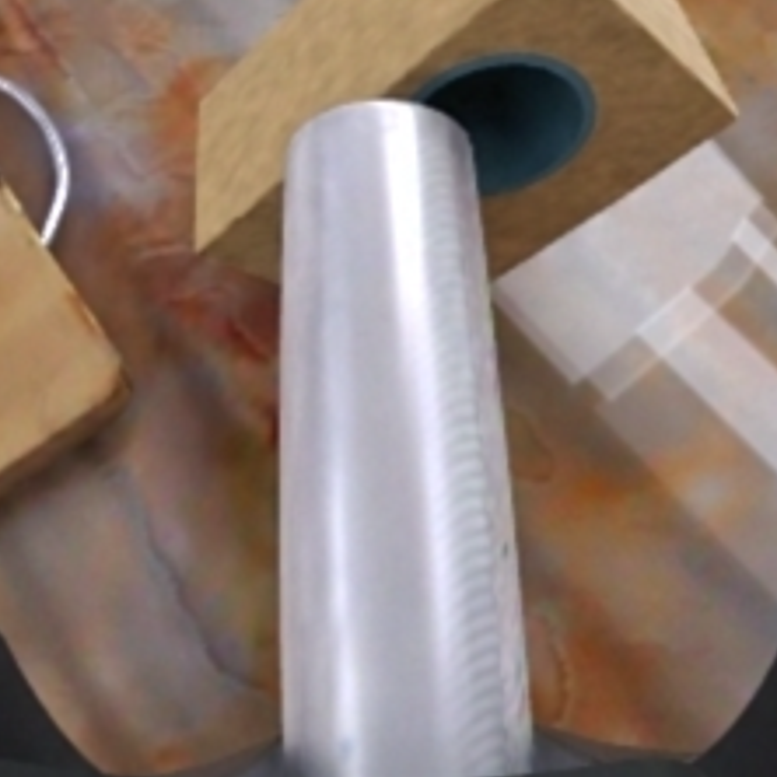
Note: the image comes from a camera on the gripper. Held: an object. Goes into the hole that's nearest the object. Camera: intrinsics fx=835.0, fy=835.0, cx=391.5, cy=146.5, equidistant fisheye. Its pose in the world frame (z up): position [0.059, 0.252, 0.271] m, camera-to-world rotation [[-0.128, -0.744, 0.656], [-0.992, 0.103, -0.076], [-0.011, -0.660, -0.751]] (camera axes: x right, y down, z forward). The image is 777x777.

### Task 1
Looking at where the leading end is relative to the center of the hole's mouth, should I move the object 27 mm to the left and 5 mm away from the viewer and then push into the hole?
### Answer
No. That move goes the wrong way. Tilt the object's tail end 5.7° to the right and 5.0° toward the viewer, pivoting on its leading end. Shift the object 27 mm to the right and 5 mm away from the viewer. Then guide it straight in.

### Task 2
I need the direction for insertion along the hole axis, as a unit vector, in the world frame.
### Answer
[1.00, 0.00, 0.00]

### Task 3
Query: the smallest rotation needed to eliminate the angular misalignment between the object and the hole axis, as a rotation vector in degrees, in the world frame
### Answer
[0, 6, 5]
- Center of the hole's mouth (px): [495, 131]
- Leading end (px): [378, 155]
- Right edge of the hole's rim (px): [583, 112]
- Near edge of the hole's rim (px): [486, 67]
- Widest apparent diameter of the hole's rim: 182 px
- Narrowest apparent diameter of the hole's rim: 119 px
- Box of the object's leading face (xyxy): [286, 97, 470, 204]
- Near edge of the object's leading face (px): [359, 99]
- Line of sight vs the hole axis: 49.6°
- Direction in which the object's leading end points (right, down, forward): [-0.05, -0.81, 0.58]
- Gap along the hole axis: 4 mm
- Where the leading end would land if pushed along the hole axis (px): [376, 142]
